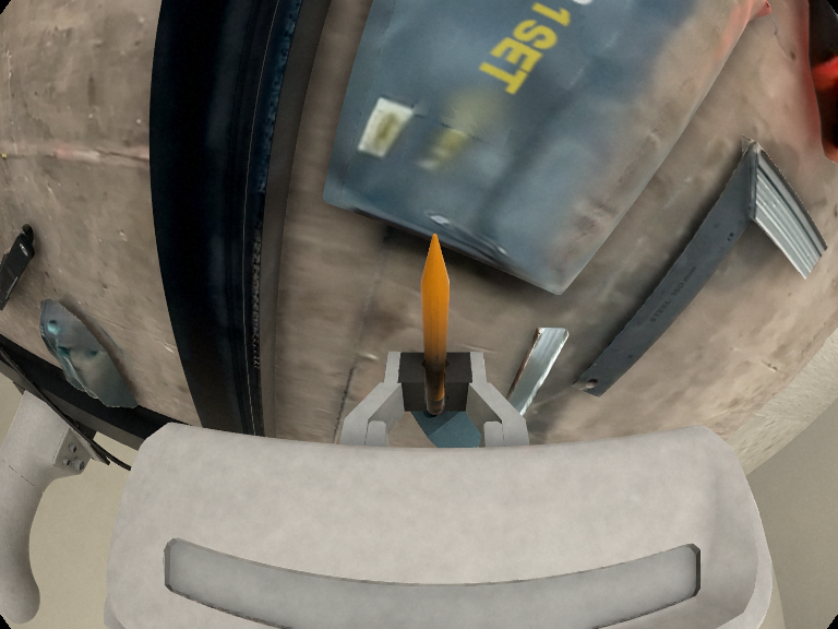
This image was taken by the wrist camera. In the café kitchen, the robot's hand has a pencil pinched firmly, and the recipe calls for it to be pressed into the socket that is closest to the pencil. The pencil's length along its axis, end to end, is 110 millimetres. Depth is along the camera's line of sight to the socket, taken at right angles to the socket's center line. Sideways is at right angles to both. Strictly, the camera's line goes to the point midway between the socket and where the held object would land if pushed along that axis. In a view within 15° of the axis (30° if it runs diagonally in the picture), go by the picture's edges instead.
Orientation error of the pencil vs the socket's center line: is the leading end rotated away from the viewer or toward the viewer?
Away
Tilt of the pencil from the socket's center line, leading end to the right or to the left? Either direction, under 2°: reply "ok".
Left
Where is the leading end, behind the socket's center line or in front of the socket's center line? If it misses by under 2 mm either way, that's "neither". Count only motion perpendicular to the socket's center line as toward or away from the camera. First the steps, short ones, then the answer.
Leading end at (435, 408), socket at (432, 408)
Gap along the axis ≈ 2.8 mm
Pushed straight in, it lands at (437, 411)
Its miss has a component of 5.2 px toward the viewer
Scale that way ≈ 1.47 px/mm
Offset = 5.2 / 1.47 = 3.5 mm
So: In front
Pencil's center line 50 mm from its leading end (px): (435, 359)
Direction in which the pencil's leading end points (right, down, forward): [0.04, 0.61, 0.80]
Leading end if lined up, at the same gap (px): (430, 405)
